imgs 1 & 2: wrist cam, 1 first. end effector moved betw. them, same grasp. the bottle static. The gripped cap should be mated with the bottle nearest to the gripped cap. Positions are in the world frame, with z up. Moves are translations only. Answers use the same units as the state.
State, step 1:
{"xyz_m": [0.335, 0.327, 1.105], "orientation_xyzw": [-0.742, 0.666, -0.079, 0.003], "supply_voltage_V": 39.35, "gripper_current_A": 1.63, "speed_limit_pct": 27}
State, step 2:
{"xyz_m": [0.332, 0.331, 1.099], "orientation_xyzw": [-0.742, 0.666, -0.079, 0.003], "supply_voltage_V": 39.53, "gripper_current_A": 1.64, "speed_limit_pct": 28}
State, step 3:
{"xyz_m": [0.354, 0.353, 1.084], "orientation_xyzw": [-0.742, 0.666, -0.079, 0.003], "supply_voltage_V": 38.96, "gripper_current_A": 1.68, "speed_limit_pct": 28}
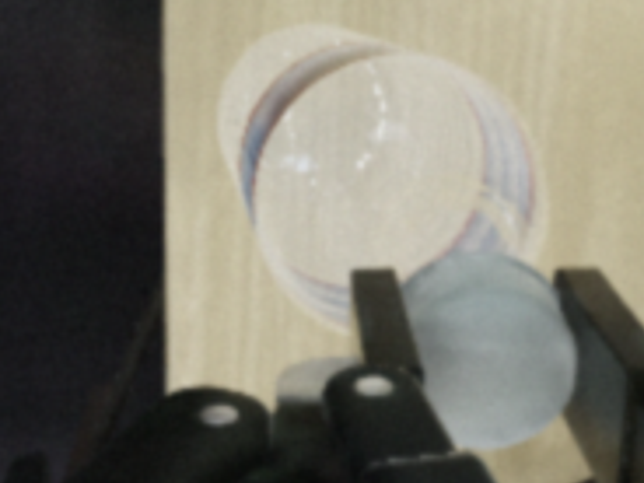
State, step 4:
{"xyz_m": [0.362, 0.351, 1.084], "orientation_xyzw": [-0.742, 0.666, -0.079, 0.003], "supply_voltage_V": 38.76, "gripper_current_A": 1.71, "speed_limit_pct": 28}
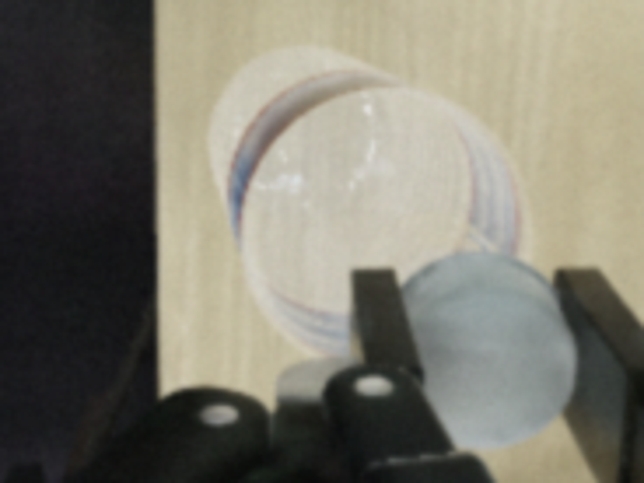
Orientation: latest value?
[-0.742, 0.666, -0.079, 0.003]
